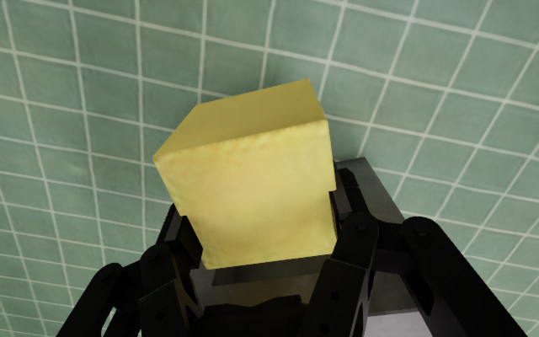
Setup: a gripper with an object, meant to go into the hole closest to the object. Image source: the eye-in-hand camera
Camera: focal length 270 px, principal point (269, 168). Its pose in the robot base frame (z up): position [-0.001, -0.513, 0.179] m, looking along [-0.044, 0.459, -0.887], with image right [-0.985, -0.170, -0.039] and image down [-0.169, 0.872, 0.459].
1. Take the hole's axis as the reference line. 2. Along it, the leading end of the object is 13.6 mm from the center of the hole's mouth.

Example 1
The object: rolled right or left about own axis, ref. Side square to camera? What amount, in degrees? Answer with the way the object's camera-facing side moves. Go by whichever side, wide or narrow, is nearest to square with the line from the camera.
Left, 11°
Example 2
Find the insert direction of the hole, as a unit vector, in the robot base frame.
[-0.38, 0.92, 0.00]
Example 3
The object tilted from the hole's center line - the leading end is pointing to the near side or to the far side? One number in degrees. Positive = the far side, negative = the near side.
3
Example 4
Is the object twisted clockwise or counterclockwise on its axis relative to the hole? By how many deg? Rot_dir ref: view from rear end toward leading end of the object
0°
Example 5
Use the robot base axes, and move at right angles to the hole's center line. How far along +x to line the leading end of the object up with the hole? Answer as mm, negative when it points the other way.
0.3
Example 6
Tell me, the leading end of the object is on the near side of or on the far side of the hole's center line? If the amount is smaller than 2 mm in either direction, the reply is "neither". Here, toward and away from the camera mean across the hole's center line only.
neither
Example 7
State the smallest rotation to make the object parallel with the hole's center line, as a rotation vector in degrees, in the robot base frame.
[3, 1, 1]
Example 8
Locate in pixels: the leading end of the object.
(273, 217)
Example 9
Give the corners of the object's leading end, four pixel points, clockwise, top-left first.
(226, 194), (324, 178), (344, 253), (206, 271)
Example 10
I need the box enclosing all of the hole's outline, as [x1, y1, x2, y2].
[211, 194, 347, 286]
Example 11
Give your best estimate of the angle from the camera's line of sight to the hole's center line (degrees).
50°
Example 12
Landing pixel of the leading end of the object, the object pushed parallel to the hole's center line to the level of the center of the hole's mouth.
(278, 234)
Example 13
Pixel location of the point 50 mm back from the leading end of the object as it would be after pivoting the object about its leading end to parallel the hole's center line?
(254, 143)
